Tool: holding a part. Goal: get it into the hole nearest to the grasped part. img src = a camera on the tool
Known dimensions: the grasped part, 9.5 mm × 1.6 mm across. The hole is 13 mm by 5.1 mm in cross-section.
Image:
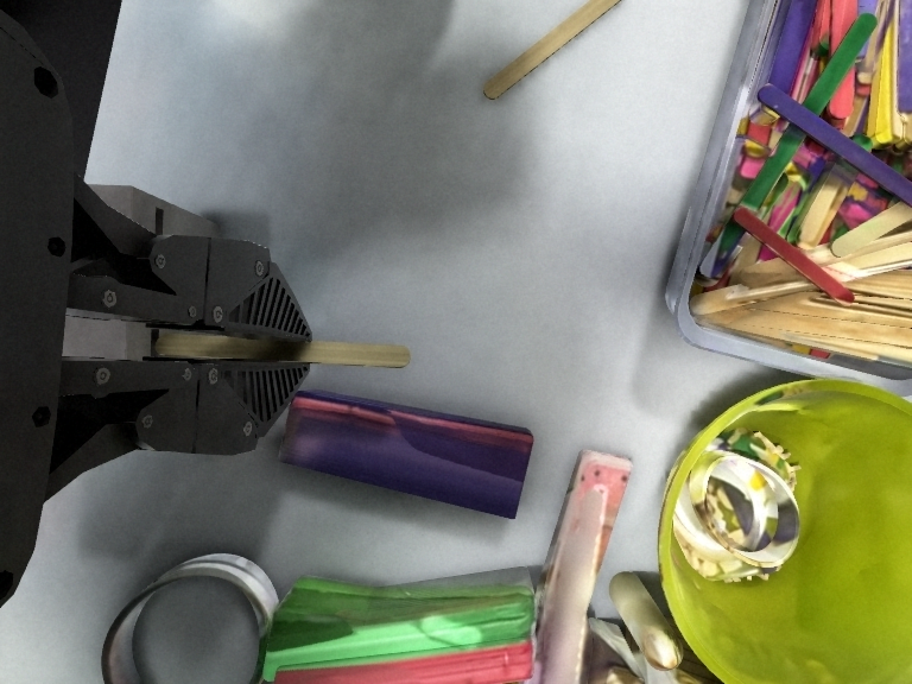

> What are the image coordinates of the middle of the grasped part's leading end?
[156, 344]
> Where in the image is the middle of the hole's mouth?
[154, 344]
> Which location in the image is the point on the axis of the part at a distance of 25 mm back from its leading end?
[212, 346]
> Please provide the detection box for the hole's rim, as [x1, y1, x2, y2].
[150, 329, 159, 359]
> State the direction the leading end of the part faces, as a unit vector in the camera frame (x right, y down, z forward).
[-1.00, -0.05, 0.07]
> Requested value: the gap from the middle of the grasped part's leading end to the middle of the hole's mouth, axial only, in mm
1.0
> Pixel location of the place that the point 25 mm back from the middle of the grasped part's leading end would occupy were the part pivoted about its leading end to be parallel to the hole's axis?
[214, 346]
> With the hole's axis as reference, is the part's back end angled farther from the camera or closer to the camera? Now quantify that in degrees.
2° closer
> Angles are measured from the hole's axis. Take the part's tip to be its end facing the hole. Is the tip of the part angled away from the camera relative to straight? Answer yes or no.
yes
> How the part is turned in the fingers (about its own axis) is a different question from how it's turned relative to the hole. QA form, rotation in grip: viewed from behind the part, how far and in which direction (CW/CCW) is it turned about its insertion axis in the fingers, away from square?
19° CW
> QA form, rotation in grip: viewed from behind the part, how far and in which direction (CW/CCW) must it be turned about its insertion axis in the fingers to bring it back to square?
19° CCW
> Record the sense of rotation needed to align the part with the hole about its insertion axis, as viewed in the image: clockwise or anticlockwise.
anticlockwise
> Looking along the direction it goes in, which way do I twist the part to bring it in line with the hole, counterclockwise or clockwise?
Twist it 22° counterclockwise.
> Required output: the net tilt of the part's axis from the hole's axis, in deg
2
